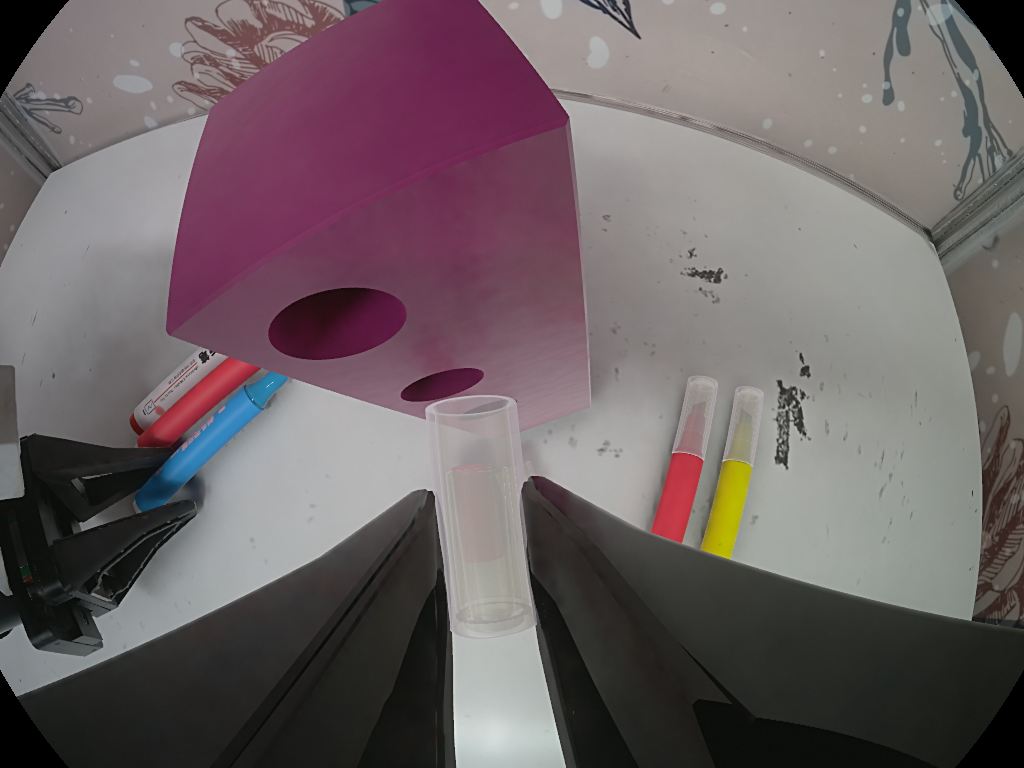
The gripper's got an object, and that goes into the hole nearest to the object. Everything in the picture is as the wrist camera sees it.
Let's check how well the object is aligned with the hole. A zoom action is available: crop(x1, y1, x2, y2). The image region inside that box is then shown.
crop(230, 338, 660, 768)
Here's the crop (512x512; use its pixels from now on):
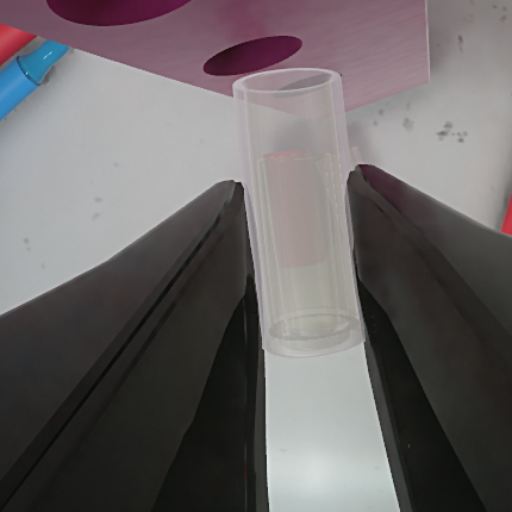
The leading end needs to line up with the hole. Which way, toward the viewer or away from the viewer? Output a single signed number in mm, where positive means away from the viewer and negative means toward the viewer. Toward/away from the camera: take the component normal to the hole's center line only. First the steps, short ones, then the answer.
Leading end at (286, 81), hole at (253, 57)
Gap along the axis ≈ 7.3 mm
Pushed straight in, it lands at (272, 33)
Its miss has a component of 17.3 px toward the viewer
Scale that way ≈ 2.04 px/mm
Offset = 17.3 / 2.04 = 8.5 mm
Final answer: 8.5
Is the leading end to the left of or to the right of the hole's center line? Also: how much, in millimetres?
3.8 mm right
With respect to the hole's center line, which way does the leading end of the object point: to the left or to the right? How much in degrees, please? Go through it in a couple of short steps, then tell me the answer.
Leading end at (286, 81)
30 mm back along its center line: (309, 297)
If it were straight, that would be at (352, 288)
The difference has a component of 43.7 px to the left
At about 7.44 px/mm, that's 43.7 / 7.44 = 5.9 mm
Its rear end leans asin(5.9 / 30) = 11° that way, so its leading end points to the right
Final answer: 11° right
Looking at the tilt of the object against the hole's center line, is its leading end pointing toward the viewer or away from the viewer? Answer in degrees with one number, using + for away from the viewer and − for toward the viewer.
-1
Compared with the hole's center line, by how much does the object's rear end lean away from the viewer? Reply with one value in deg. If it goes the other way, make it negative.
1
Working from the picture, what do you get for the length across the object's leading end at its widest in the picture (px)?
108
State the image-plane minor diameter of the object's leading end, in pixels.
23
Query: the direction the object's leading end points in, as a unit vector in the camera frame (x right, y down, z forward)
[-0.11, -0.96, 0.26]
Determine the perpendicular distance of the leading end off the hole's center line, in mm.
9.3
